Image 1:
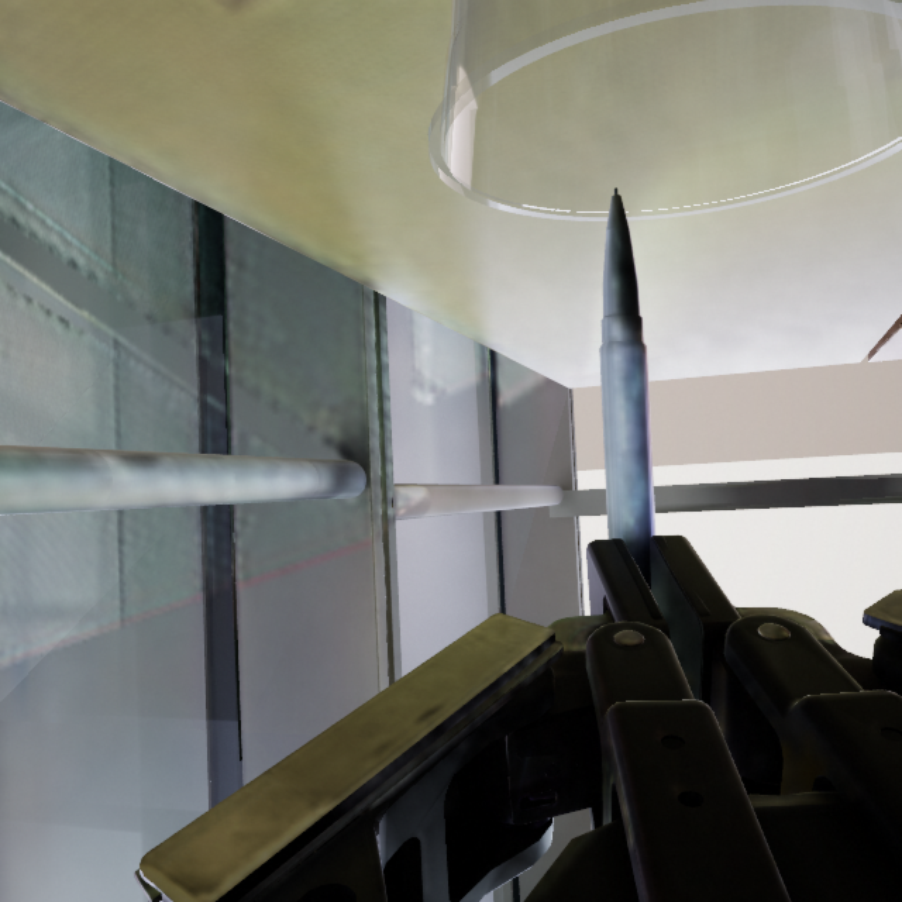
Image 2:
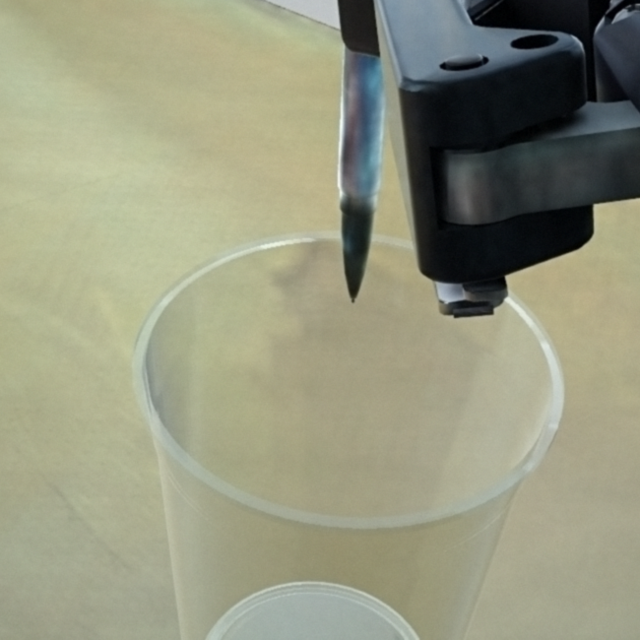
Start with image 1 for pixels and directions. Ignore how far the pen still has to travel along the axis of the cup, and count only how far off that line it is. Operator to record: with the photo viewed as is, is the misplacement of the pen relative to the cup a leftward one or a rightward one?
Leftward

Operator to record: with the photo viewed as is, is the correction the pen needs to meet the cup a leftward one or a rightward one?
Rightward

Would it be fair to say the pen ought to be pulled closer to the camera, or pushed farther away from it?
pulled

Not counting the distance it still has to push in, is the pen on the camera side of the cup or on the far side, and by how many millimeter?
On the far side, 8.8 mm.

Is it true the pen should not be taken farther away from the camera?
Yes

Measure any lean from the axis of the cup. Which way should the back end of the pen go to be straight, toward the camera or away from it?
Toward the camera, by 3°.

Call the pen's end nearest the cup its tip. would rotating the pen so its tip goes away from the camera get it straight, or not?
yes

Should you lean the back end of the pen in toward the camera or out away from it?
toward
